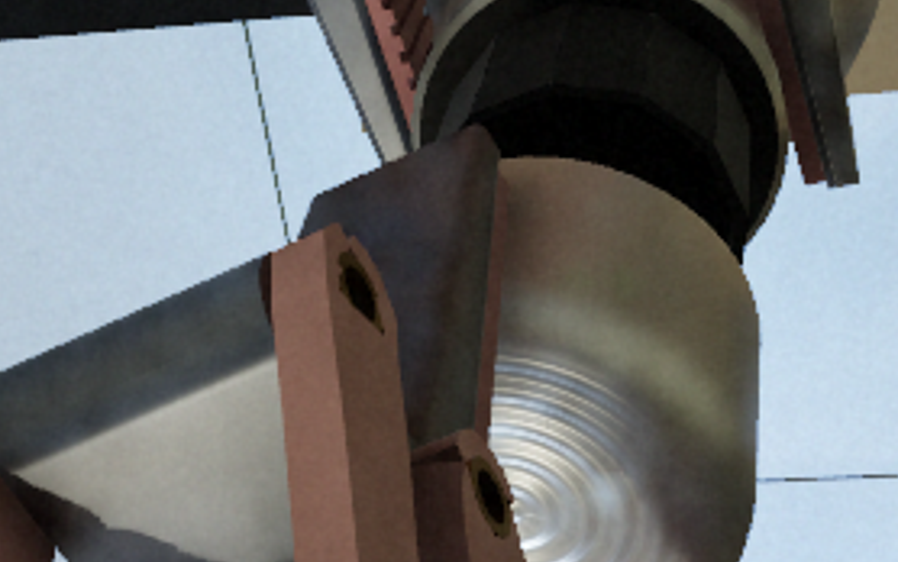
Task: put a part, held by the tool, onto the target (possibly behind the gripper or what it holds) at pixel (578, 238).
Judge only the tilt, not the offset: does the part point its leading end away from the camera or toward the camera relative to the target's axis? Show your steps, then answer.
If it were straight, the part would be seen about 30° from end-on
It's seen about 39° from end-on
Its rear end leans 39 - 30 = 9° away from the camera, so its leading end points toward the camera
=> Toward
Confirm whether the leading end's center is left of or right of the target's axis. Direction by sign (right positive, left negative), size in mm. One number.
-0.3
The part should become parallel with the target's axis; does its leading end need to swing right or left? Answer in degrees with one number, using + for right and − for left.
-3
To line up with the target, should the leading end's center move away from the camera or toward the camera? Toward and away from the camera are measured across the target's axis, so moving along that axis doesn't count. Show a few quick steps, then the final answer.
Leading end at (559, 323), target at (578, 238)
Gap along the axis ≈ 17.6 mm
Pushed straight on, it lands at (573, 250)
Its miss has a component of 13.4 px away from the camera
Scale that way ≈ 7.43 px/mm
Offset = 13.4 / 7.43 = 1.8 mm
=> Toward
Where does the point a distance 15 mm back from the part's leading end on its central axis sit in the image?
(535, 411)
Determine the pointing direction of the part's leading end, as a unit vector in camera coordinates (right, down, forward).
[0.19, -0.53, 0.82]
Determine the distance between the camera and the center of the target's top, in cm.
22.8 cm
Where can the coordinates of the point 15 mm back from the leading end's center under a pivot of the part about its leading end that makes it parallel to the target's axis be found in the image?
(546, 395)
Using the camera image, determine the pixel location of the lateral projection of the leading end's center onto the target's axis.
(565, 310)
